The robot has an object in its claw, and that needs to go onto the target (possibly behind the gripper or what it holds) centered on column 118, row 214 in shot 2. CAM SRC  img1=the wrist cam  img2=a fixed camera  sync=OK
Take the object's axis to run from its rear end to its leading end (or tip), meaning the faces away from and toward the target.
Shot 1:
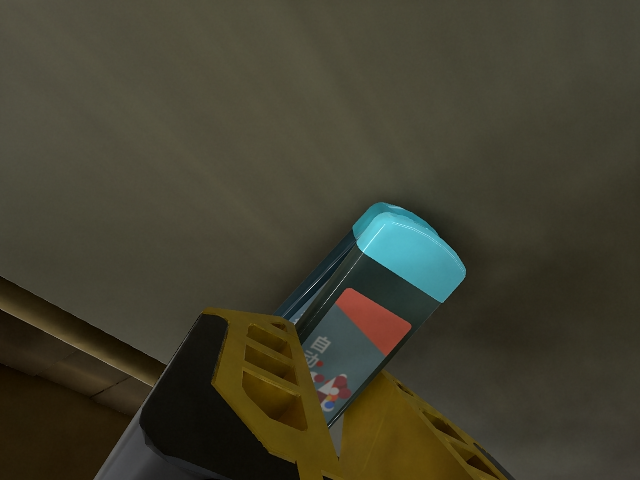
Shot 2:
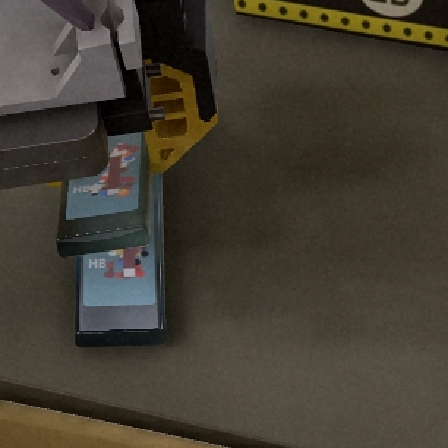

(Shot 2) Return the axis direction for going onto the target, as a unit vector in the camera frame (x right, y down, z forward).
[-0.05, 0.72, 0.69]
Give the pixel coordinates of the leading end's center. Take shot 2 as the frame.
(110, 175)
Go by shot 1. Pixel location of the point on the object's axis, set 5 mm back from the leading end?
(317, 374)
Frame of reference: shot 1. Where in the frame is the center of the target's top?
(316, 330)
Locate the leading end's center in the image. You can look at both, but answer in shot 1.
(316, 363)
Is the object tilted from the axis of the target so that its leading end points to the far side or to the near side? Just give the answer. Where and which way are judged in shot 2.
Near side
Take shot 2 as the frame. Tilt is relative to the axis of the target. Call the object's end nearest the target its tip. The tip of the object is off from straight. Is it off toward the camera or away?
toward
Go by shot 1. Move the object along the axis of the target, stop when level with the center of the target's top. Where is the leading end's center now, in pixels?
(315, 324)
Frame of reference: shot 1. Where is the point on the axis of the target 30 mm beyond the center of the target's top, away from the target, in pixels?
(318, 412)
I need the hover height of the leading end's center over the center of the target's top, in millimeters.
16.2 mm
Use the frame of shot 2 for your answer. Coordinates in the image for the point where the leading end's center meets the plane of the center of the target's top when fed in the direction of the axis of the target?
(111, 208)
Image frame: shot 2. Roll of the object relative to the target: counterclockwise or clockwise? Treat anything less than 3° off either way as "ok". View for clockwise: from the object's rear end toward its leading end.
ok
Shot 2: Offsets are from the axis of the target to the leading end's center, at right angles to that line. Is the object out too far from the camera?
Yes
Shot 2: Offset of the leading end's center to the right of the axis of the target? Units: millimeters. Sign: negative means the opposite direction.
-2.4
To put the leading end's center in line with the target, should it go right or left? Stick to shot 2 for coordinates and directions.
Right
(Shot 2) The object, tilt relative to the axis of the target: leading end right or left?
Right
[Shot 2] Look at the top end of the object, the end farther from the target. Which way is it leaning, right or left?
Left
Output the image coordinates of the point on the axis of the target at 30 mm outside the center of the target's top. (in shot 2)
(116, 151)
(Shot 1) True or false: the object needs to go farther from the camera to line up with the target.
True
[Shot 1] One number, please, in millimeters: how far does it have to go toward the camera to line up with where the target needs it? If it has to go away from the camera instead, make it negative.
-3.9 mm
